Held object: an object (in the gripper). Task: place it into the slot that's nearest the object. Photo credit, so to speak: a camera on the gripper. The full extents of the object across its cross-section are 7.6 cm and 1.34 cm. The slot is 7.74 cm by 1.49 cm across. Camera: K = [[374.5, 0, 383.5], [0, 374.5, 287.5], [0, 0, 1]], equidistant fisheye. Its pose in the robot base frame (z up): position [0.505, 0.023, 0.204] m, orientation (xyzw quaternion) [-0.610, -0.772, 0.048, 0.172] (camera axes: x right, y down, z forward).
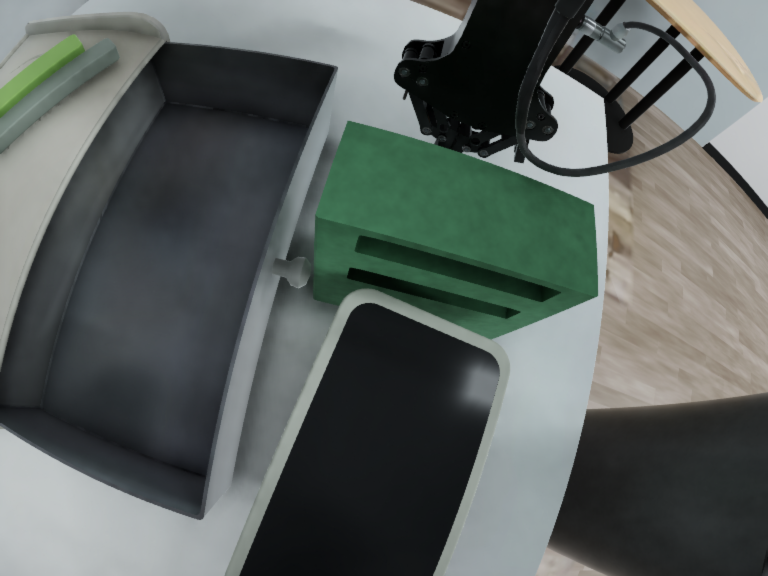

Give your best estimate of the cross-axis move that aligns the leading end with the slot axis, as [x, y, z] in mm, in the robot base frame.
[0.0, -0.6, 0.1]
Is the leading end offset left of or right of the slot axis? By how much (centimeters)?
0.1 cm right
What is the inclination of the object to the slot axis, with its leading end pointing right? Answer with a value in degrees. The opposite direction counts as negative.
8
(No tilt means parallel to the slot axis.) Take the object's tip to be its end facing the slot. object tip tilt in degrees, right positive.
8
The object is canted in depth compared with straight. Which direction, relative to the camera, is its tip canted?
Away from the camera
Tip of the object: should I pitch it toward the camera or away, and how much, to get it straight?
Toward, 8°
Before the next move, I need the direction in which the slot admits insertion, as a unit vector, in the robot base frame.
[-1.00, 0.00, 0.00]
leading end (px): (433, 320)
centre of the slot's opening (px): (435, 295)
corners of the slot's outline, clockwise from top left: (349, 266), (522, 311), (506, 318), (346, 278)
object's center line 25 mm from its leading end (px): (414, 375)
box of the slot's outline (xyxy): [346, 266, 522, 318]
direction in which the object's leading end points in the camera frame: [0.35, -0.84, 0.43]
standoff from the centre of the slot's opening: 1.1 cm
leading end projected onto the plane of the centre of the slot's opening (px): (437, 295)
